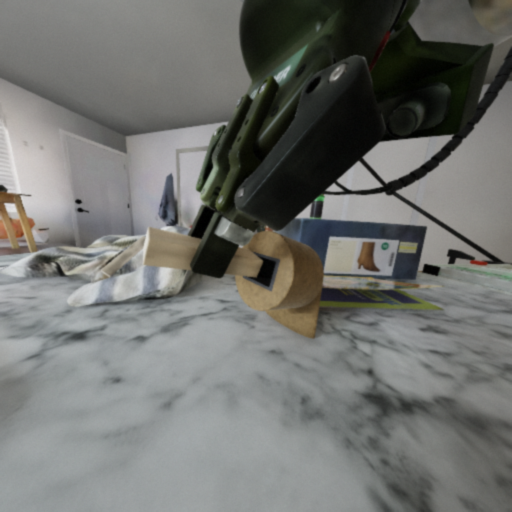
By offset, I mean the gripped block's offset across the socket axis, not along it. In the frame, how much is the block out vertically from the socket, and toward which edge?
5 mm, toward the top edge

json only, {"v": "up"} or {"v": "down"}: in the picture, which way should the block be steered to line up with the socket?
{"v": "down"}

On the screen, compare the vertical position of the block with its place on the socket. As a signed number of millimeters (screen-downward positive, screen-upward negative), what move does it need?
+5 mm

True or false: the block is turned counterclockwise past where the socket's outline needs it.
False

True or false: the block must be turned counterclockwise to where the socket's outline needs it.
True

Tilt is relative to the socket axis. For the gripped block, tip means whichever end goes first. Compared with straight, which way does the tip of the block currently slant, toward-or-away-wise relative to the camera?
Toward the camera

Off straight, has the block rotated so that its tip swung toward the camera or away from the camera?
Toward the camera

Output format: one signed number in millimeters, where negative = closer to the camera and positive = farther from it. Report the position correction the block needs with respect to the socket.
-6
